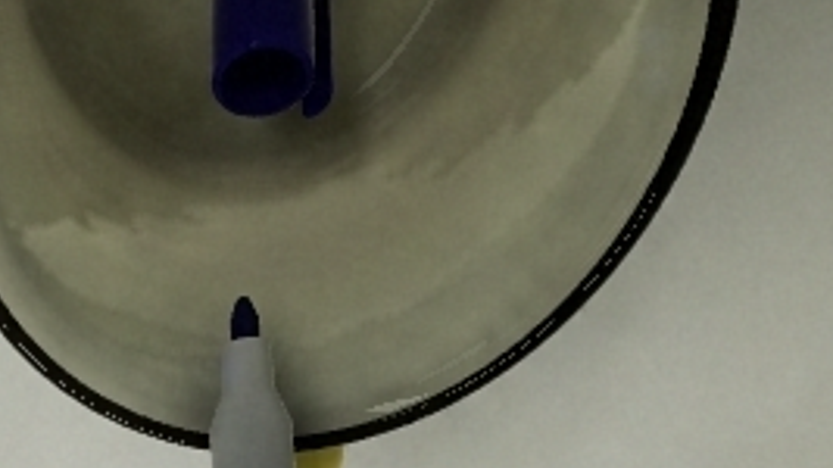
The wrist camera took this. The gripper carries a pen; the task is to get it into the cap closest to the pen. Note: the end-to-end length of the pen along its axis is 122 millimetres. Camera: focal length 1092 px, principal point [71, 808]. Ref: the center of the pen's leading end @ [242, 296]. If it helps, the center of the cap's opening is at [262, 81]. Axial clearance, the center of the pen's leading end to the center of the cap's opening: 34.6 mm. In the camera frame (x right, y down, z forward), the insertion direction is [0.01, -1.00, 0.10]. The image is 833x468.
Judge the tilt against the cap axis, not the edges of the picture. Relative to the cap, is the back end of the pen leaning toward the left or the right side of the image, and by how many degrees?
Toward the right side, 3 degrees
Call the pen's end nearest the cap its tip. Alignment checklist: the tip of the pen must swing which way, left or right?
right
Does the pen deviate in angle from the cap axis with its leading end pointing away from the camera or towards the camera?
Towards
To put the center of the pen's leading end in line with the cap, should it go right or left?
Right
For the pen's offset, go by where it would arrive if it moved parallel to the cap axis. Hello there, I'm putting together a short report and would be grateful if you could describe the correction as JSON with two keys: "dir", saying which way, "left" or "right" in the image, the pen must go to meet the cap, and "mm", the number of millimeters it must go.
{"dir": "right", "mm": 3.3}
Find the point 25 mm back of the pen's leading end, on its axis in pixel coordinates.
[252, 462]
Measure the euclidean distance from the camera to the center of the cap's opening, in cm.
20.4 cm
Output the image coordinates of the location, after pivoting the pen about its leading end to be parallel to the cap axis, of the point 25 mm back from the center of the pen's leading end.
[244, 455]
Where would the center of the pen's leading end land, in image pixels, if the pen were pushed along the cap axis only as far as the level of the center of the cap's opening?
[241, 83]
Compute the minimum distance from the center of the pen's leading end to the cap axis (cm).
0.33 cm
